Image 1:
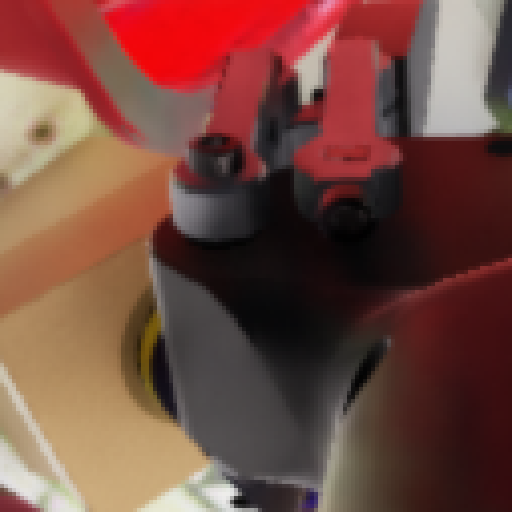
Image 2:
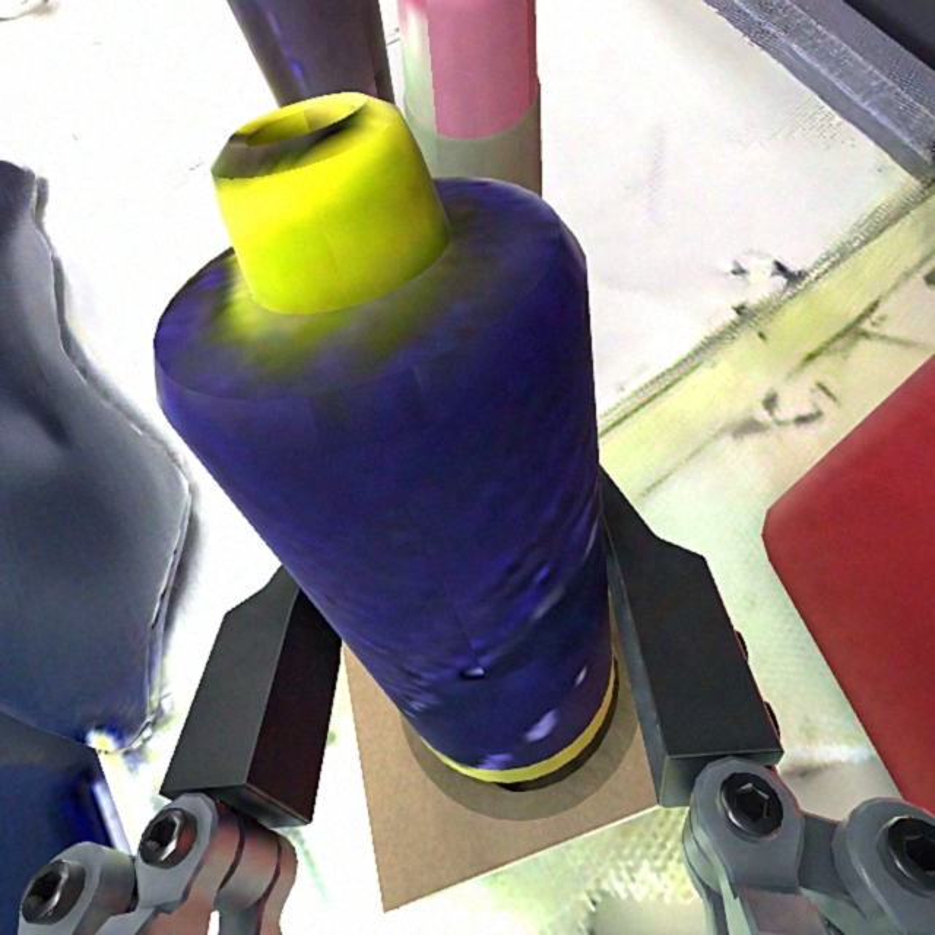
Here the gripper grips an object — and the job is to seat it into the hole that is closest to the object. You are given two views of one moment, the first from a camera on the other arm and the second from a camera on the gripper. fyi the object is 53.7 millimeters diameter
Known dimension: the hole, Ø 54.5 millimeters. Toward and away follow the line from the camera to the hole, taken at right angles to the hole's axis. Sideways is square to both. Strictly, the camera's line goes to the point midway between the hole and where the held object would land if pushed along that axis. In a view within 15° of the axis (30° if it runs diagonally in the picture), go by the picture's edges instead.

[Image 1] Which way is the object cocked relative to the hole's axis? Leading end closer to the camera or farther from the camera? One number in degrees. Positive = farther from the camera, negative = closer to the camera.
9.6
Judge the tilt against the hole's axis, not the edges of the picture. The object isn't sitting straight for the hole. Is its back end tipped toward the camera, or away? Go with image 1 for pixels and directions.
Toward
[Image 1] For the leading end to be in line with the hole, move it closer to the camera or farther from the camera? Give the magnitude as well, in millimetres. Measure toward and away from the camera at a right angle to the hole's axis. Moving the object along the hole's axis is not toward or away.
0 mm
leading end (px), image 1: (218, 350)
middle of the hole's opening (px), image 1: (209, 340)
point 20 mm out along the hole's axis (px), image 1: (240, 366)
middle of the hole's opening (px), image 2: (512, 671)
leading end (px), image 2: (504, 662)
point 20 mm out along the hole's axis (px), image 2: (492, 651)
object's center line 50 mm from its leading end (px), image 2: (466, 557)
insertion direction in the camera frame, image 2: [0.30, 0.53, 0.79]
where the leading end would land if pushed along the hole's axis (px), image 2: (511, 668)
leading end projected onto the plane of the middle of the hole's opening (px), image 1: (207, 342)
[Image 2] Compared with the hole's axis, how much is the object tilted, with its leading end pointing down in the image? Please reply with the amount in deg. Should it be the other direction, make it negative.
8.2
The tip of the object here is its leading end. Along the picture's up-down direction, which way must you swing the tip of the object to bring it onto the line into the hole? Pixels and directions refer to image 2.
Upward
